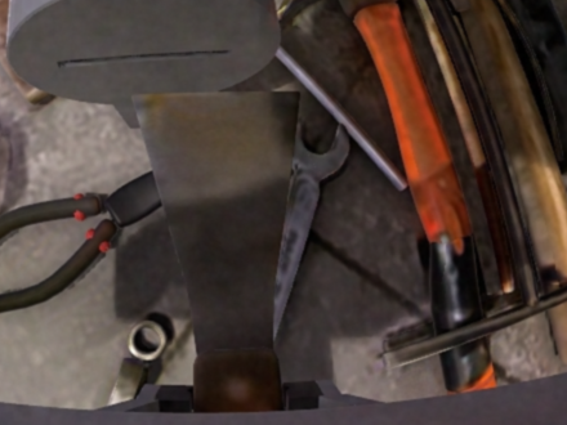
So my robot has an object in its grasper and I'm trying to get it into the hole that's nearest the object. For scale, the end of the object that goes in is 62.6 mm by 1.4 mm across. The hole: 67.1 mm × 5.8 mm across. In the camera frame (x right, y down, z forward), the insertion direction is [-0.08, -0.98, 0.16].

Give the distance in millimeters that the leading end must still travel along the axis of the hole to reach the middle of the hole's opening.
18 mm
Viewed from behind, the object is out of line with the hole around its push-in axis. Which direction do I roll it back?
Clockwise
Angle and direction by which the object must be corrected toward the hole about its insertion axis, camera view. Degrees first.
2.5° clockwise
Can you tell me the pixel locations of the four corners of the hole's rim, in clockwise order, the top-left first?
[56, 61], [231, 50], [229, 56], [59, 67]
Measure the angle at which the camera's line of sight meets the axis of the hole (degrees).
64.0
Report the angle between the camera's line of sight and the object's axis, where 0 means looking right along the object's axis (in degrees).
53.0
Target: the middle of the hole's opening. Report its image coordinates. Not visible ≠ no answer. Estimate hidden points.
[144, 57]
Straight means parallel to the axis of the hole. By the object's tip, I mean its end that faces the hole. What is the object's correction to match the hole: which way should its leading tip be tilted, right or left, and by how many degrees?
Left, 2.0 degrees
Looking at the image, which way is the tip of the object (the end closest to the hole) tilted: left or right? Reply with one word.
right
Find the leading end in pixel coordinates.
[216, 92]
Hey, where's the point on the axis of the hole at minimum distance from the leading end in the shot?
[146, 99]
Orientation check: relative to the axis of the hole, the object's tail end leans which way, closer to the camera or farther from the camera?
Closer
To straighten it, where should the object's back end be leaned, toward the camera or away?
It should be leaned away from the camera.
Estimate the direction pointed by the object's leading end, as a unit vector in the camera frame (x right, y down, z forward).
[-0.04, -0.91, 0.42]
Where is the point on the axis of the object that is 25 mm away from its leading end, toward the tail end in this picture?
[221, 150]
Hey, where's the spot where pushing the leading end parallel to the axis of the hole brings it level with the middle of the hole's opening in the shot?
[212, 50]
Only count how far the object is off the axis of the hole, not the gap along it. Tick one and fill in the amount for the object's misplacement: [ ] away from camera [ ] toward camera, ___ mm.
Toward camera, 2 mm
